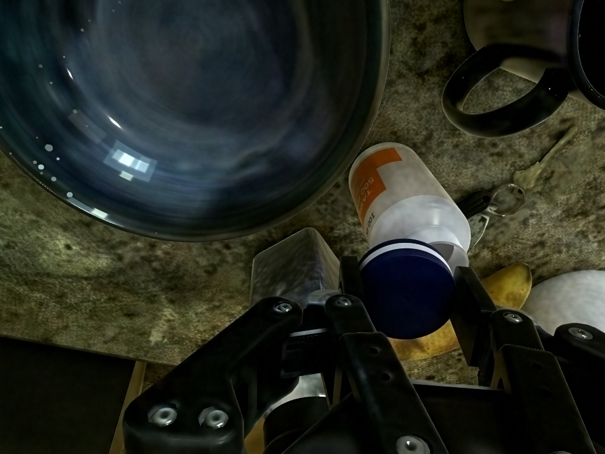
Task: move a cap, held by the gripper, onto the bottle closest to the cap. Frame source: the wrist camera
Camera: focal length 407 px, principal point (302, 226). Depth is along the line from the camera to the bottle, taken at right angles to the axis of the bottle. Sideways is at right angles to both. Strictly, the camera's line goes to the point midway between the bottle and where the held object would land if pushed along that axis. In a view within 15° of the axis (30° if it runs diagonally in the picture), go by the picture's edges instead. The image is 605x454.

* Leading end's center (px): (401, 281)
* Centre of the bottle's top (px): (434, 269)
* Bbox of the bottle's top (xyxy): [400, 241, 468, 296]
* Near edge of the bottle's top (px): (423, 244)
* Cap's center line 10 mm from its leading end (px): (404, 294)
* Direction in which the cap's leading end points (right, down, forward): [0.10, -0.40, 0.91]

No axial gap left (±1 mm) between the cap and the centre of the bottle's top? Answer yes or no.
No
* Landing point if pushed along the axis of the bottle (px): (392, 259)
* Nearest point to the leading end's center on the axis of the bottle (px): (446, 292)

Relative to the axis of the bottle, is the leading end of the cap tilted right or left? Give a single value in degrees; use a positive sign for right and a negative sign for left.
4

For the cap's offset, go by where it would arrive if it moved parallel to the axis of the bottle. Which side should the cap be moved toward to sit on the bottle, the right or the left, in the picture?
right

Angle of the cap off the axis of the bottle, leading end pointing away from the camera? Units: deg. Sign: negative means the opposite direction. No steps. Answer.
11

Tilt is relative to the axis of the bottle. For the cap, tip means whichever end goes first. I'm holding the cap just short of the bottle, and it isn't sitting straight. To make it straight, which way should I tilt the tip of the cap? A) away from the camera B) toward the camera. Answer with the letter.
B

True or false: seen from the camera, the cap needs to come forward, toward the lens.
False
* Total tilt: 12°
